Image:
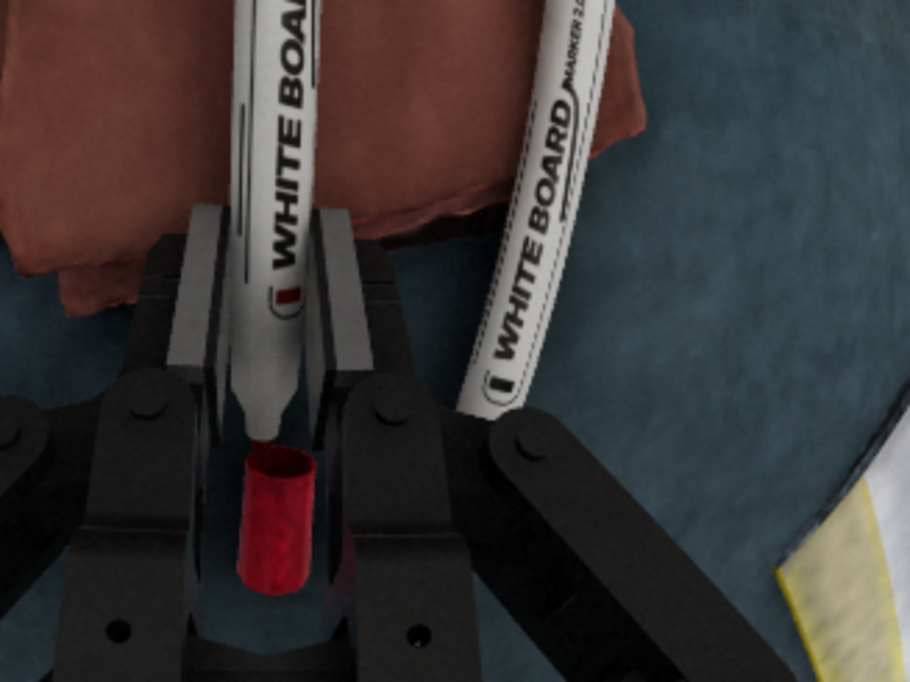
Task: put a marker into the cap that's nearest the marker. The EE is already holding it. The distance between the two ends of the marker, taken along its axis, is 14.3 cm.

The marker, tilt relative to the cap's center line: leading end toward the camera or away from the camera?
away
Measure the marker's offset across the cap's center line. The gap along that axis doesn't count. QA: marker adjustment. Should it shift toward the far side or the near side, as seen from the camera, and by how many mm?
Far side, 3.2 mm
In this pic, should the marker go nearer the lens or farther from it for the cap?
Farther
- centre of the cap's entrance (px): x=280, y=462
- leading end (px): x=261, y=455
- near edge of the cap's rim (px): x=280, y=477
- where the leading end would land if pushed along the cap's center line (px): x=260, y=468
